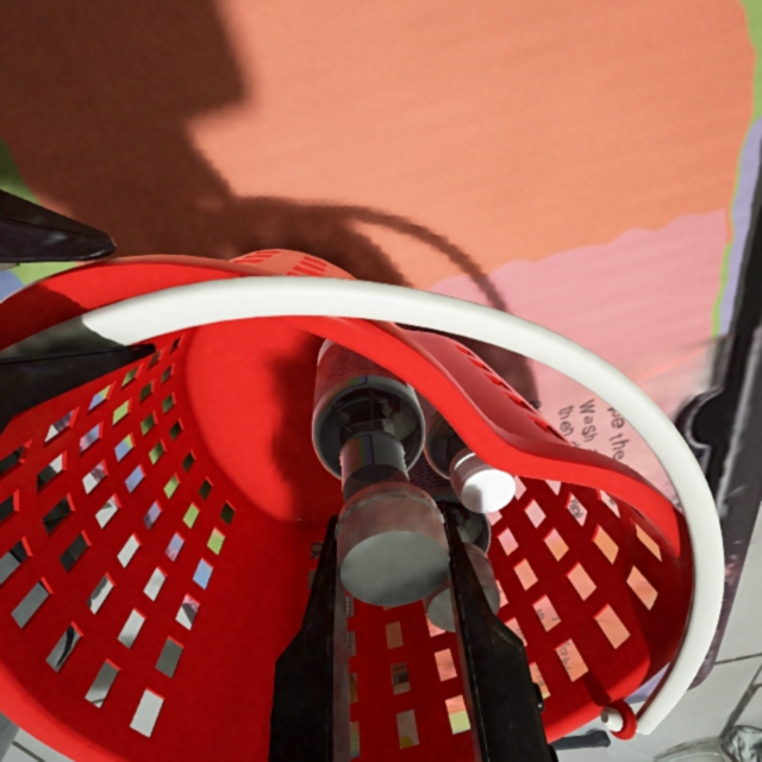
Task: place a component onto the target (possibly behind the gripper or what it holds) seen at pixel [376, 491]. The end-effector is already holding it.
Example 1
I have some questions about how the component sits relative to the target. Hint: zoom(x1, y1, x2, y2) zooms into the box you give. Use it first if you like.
zoom(300, 430, 460, 590)
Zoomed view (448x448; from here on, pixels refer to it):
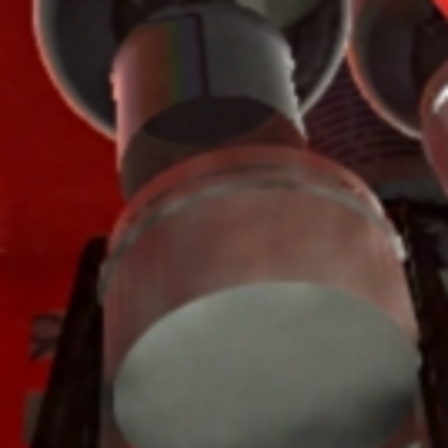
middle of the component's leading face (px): (248,250)
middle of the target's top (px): (215,172)
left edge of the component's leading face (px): (108,269)
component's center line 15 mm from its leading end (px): (265,380)
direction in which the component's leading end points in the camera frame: [-0.08, -0.46, 0.89]
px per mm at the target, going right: 9.4
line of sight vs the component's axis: 46 degrees
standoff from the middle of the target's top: 12.2 mm
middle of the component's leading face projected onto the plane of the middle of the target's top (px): (236,165)
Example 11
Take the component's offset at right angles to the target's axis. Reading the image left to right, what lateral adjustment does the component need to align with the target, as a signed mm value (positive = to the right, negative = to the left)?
-2.3 mm
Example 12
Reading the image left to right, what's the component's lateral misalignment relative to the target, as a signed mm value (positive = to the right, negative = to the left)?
+2.3 mm
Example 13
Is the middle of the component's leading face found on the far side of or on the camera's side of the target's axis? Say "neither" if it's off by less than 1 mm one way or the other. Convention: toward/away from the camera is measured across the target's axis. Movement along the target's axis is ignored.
neither
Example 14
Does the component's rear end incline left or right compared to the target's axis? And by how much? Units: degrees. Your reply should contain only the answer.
left, 1 degree
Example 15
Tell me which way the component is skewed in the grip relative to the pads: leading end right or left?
left
